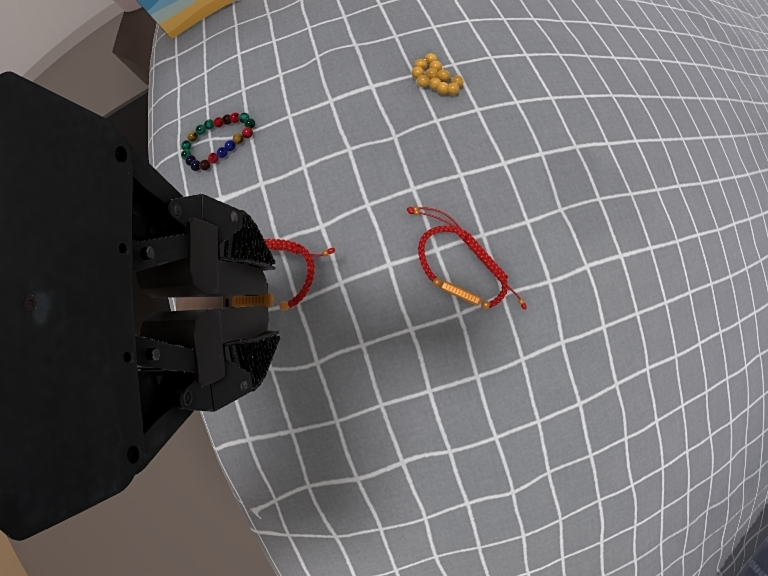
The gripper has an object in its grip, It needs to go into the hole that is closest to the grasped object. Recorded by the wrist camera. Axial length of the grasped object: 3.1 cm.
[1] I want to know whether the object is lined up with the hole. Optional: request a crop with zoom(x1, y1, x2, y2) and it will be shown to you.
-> zoom(200, 250, 300, 350)
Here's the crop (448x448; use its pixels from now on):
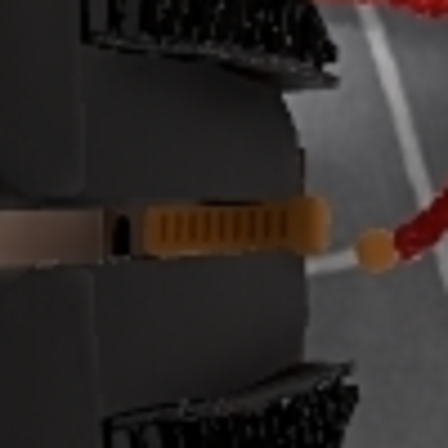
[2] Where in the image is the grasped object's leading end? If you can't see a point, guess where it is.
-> (150, 229)
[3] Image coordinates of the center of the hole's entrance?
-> (122, 246)
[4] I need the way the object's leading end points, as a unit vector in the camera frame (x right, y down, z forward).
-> [-0.93, 0.04, 0.36]
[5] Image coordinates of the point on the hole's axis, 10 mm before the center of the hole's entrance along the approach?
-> (188, 246)
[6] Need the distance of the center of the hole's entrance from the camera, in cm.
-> 22.3 cm
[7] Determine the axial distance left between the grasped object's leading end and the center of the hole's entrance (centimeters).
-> 0.44
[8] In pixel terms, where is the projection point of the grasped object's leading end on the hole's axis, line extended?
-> (151, 246)
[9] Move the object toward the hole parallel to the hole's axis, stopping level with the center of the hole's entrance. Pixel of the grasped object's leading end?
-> (121, 229)
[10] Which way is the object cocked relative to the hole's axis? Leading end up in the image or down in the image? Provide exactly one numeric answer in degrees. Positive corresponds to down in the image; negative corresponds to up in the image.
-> 0
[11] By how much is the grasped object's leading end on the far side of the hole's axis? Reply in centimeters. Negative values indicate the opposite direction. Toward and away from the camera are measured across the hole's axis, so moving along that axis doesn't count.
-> -0.02
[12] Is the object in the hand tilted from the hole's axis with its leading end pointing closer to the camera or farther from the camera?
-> farther
